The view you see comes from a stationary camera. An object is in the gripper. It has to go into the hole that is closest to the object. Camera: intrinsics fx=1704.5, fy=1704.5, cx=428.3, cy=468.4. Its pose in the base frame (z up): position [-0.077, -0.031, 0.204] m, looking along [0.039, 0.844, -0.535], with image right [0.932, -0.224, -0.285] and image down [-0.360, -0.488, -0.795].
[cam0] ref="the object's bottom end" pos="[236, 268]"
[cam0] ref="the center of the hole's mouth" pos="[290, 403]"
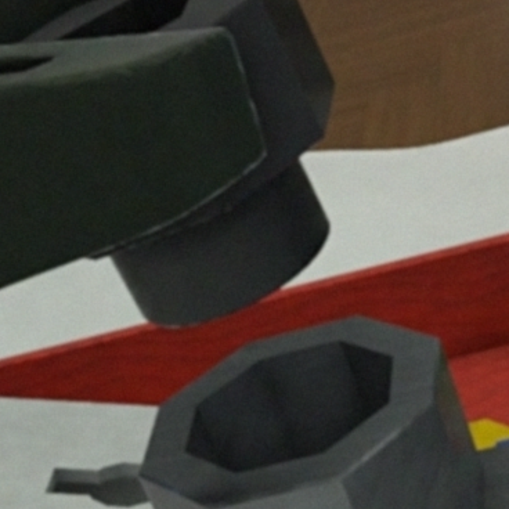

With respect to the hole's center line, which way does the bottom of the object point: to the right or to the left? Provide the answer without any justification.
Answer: Right
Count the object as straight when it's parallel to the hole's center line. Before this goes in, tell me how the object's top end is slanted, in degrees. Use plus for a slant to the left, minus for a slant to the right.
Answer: +5°
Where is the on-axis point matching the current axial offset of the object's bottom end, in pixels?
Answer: [234, 266]
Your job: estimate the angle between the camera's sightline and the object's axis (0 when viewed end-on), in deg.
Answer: 68 degrees
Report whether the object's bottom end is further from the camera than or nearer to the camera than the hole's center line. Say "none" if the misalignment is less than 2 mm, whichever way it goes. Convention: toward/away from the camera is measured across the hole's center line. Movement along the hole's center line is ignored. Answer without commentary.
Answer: none
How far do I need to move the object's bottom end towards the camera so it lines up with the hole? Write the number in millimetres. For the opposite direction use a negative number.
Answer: -0.5
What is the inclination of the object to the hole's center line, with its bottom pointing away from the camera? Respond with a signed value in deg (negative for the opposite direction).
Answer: -2
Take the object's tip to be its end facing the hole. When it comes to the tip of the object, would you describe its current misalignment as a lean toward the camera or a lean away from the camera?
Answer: Toward
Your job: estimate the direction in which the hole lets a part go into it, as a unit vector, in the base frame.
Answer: [0.00, 0.00, -1.00]
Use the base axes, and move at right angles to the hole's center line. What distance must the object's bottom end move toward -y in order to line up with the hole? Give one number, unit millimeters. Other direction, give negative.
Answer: -0.5
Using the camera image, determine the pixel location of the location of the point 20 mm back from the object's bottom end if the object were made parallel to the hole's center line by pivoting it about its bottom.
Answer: [142, 35]
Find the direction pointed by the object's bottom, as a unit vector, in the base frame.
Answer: [0.09, -0.03, -1.00]
